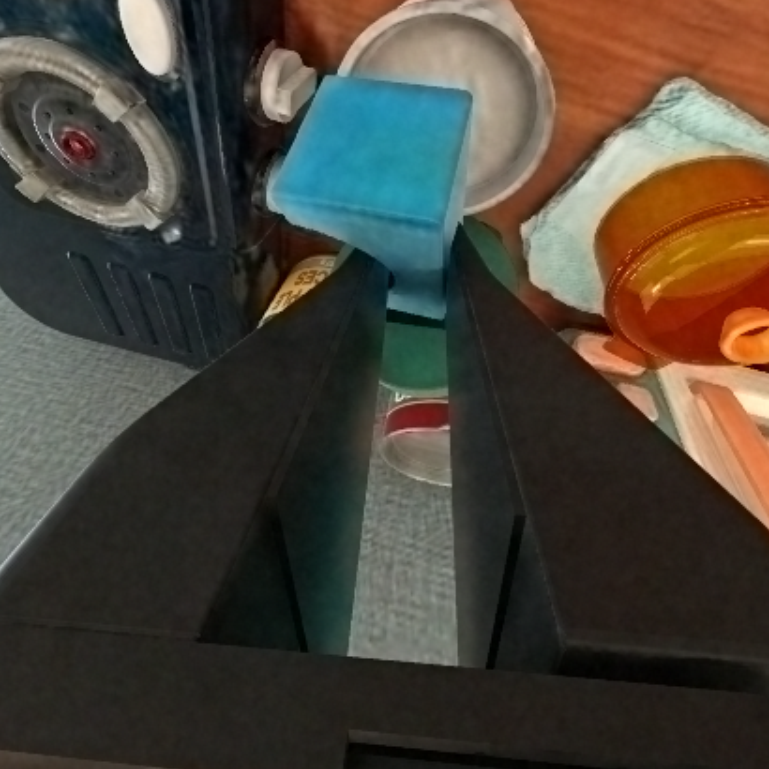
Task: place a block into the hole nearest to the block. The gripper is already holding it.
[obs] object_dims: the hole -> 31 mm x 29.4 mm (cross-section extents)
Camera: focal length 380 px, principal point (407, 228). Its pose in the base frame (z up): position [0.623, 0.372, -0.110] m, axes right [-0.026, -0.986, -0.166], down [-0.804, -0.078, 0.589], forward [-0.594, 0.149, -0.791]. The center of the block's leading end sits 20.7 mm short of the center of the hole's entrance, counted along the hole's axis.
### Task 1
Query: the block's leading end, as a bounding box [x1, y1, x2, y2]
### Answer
[349, 220, 461, 321]
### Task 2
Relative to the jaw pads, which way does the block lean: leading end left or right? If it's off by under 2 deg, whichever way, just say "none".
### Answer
right
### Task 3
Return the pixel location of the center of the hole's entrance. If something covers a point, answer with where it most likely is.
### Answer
(421, 285)
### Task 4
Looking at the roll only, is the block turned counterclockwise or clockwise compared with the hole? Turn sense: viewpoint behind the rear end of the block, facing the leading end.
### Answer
clockwise
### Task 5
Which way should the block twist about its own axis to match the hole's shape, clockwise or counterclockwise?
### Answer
counterclockwise
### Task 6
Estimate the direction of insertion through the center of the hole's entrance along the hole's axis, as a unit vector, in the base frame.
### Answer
[-0.90, 0.00, -0.43]
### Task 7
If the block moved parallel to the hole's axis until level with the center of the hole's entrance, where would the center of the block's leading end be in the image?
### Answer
(412, 288)
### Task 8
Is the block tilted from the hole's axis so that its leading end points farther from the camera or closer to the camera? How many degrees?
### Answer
farther, 1 deg
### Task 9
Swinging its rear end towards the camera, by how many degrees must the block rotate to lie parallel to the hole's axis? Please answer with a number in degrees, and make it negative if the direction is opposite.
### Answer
-1
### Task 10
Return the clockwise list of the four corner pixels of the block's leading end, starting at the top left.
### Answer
(374, 220), (461, 236), (443, 321), (349, 299)
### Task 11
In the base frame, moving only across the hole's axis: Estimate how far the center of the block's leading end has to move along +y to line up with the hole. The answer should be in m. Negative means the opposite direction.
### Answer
-0.0031
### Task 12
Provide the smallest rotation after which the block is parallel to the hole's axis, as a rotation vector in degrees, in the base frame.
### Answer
[0, 1, 0]
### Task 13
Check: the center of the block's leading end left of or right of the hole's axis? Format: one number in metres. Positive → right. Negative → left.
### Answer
-0.0034
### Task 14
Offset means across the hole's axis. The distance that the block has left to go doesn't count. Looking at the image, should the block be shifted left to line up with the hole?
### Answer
No
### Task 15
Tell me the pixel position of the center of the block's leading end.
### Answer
(406, 267)
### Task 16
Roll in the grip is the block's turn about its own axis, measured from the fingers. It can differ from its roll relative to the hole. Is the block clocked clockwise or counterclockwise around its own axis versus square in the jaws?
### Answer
clockwise
